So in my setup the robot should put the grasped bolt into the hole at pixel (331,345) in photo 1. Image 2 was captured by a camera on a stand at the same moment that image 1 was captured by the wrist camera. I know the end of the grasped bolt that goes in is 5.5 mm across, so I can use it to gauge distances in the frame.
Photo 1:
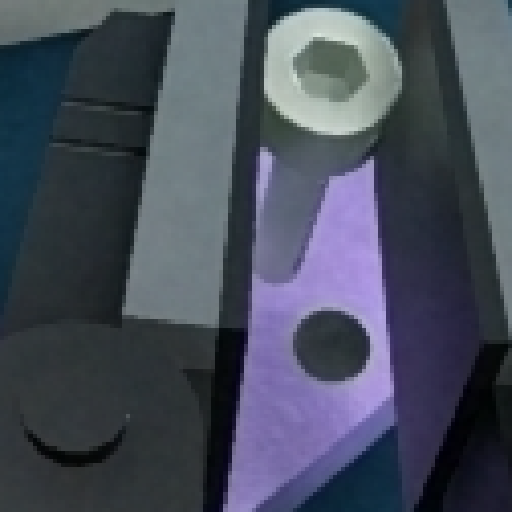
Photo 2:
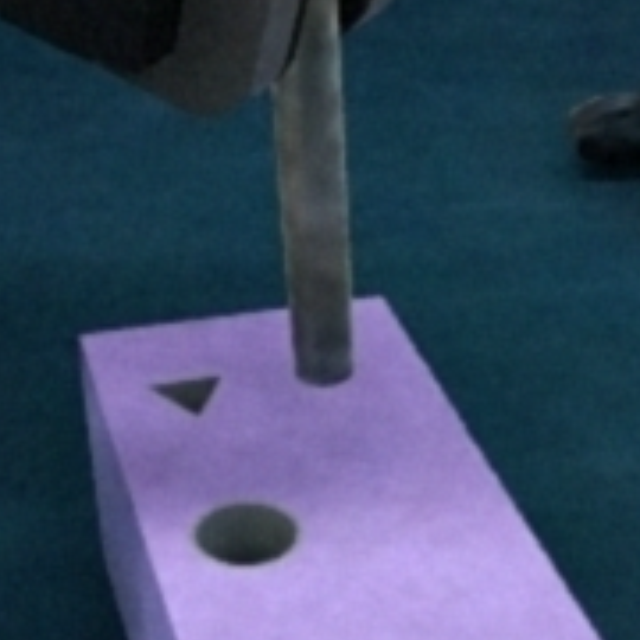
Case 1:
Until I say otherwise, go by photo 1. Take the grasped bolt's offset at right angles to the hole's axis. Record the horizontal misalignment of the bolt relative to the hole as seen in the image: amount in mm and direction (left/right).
9 mm left
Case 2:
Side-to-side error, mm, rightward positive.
-9 mm
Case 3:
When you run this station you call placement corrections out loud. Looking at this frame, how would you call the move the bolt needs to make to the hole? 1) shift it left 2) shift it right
2
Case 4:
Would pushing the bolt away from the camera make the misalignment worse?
Yes
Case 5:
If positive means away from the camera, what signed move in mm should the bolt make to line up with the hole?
-2 mm
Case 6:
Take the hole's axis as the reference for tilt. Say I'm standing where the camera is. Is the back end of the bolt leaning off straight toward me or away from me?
Toward
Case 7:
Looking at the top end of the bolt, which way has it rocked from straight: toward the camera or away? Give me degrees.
Toward the camera, 4°
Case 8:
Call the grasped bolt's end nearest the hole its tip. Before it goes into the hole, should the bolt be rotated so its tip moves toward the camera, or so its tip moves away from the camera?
It should be rotated so its tip moves toward the camera.
